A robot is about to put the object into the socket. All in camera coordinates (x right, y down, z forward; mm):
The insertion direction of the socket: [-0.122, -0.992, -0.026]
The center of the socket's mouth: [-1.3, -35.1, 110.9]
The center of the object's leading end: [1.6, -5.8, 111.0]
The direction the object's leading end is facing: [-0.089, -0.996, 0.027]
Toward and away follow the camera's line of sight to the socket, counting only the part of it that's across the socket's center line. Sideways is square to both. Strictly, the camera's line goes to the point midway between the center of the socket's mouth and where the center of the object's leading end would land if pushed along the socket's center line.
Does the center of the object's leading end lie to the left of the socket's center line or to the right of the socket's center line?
left
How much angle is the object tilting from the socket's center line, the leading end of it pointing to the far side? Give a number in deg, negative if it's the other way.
+3
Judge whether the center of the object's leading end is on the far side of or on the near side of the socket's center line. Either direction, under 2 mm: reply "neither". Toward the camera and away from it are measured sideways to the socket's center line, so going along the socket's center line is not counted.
neither
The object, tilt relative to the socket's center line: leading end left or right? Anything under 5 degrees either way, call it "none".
none
